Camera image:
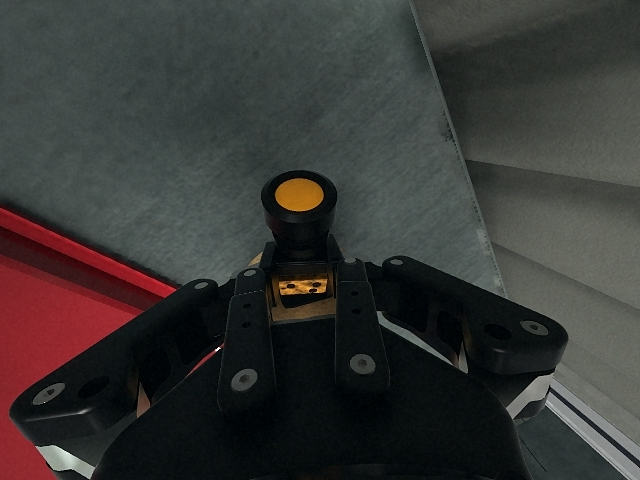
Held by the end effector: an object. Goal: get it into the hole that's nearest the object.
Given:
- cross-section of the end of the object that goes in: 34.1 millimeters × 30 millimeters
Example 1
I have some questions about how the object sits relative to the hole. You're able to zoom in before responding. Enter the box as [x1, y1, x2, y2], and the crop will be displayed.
[170, 90, 420, 340]
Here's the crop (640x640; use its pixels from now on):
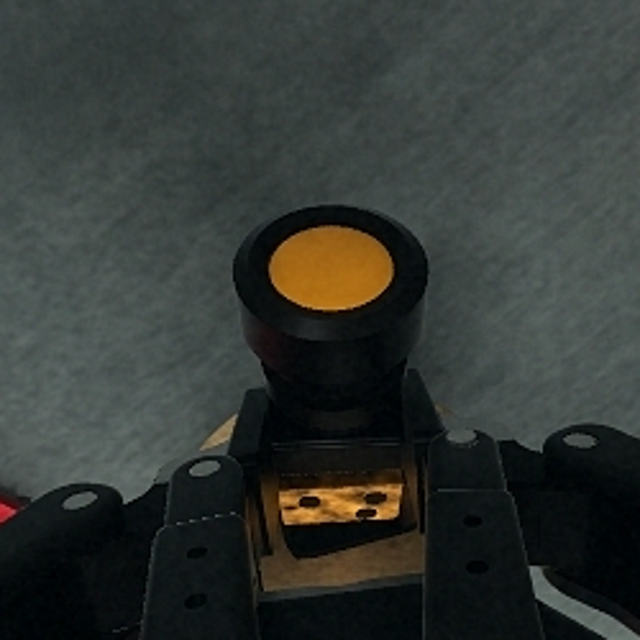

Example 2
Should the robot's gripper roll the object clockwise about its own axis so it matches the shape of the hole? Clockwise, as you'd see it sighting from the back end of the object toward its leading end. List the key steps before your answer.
Across its leading end, its midline runs from (283, 466) to (392, 460)
Matched to the hole, that would run from (285, 477) to (389, 449)
So it's rolled about 13° clockwise
So: no

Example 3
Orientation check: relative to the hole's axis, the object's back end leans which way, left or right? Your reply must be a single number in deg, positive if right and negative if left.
1

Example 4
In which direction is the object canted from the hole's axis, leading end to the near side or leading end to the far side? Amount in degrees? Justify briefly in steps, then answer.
Leading end at (338, 463)
50 mm back along its center line: (334, 338)
If it were straight, that would be at (327, 301)
The difference has a component of 32.3 px to the near side
At about 2.89 px/mm, that's 32.3 / 2.89 = 11.2 mm
Its back end leans asin(11.2 / 50) = 13° that way, so its leading end points to the far side
So: far side, 13 degrees

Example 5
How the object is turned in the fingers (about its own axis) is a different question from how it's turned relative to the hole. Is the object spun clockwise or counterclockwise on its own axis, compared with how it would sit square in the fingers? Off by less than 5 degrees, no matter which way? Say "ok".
ok

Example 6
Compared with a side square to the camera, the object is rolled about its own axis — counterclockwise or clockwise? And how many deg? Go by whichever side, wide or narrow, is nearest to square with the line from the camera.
counterclockwise, 1 degree

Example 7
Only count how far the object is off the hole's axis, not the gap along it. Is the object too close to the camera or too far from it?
Too close

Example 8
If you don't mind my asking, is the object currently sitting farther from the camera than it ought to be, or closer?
closer
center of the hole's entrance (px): (340, 484)
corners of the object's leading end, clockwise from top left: (284, 412), (387, 407), (398, 519), (283, 526)
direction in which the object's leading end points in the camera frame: [-0.04, 0.59, 0.81]
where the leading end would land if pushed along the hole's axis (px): (340, 499)
